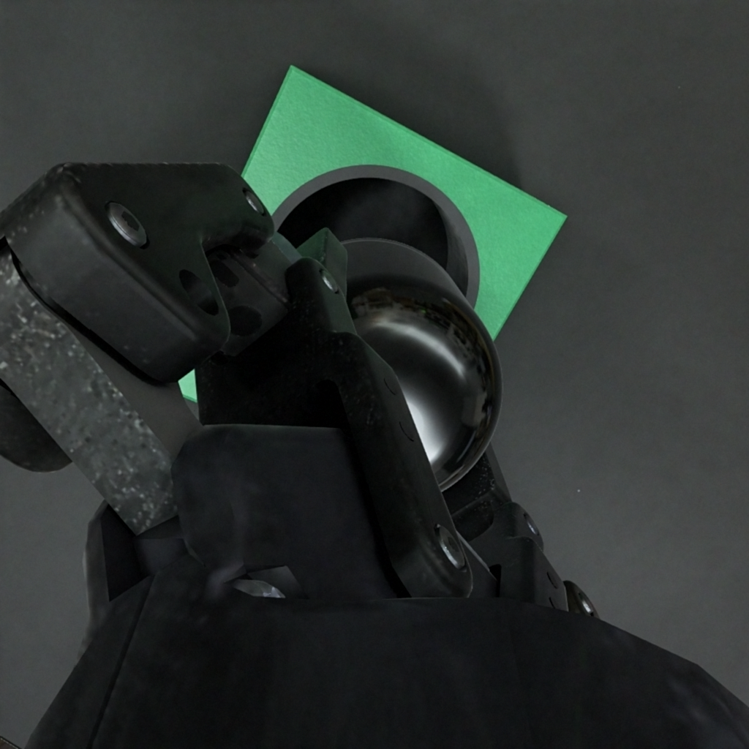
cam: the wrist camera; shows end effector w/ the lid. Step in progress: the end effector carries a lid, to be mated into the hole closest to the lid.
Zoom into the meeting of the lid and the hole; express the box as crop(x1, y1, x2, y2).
crop(140, 90, 570, 520)
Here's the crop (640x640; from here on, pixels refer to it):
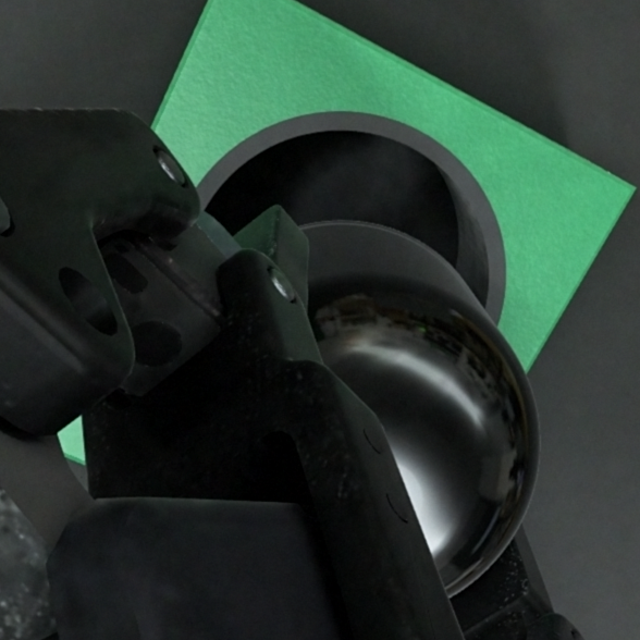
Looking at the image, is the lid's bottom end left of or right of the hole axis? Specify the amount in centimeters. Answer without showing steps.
left, 0.41 cm
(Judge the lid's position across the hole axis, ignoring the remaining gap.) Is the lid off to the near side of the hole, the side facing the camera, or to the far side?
far
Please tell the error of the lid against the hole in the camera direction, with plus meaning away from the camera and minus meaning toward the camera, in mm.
+12.1 mm
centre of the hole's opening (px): (338, 285)
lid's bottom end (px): (339, 372)
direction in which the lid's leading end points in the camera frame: [-0.10, -0.37, 0.93]
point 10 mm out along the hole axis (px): (343, 300)
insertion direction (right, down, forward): [-0.09, -0.37, 0.93]
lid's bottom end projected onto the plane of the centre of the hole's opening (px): (334, 354)
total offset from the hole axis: 1.27 cm
